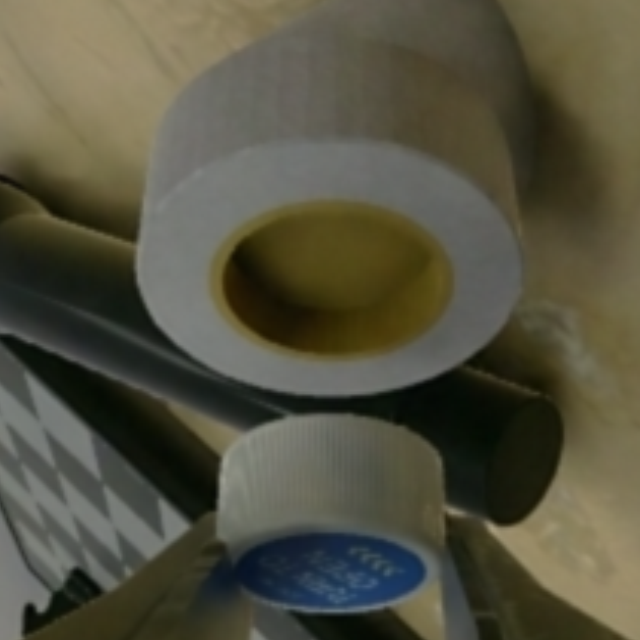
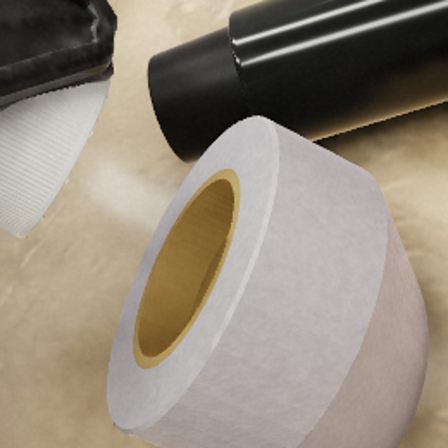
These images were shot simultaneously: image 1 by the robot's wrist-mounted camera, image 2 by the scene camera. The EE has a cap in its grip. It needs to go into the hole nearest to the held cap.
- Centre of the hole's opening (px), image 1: [332, 288]
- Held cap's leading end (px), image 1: [332, 470]
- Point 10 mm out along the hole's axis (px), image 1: [332, 344]
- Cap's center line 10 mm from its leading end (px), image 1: [331, 536]
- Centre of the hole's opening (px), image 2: [184, 265]
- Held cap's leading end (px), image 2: [66, 154]
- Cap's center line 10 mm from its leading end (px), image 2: [9, 124]
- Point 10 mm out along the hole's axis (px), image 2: [129, 241]
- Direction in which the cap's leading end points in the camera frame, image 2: [0.84, 0.46, 0.30]
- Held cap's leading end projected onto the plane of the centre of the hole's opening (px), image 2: [199, 217]
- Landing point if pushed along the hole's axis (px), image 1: [332, 328]
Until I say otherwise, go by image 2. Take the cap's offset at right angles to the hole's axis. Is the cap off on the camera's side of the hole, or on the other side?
the other side
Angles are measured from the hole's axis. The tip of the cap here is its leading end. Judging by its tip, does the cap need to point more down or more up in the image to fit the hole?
up
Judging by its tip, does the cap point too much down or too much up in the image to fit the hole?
down
